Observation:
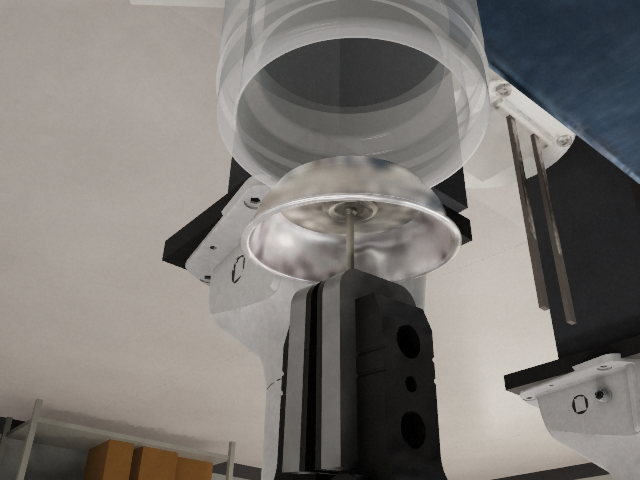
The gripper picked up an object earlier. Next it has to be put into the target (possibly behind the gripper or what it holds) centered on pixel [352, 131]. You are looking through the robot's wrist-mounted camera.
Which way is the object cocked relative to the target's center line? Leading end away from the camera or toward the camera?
toward

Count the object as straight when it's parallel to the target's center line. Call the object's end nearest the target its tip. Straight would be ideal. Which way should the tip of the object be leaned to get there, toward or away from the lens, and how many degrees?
Away from the lens, 7°
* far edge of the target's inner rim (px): (352, 198)
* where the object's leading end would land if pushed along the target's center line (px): (349, 145)

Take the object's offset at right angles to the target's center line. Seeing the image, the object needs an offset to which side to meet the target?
The right

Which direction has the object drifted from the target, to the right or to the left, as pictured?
It has drifted to the left.

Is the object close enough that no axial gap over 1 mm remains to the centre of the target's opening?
no
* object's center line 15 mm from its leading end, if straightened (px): (350, 246)

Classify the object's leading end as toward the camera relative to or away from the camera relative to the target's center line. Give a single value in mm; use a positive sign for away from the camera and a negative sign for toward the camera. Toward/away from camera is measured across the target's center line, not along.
5.2

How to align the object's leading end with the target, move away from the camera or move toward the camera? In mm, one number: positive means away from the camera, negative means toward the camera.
-5.2
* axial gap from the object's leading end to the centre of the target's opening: 12.5 mm
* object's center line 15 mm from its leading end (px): (350, 249)
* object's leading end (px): (350, 188)
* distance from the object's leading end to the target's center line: 5.2 mm
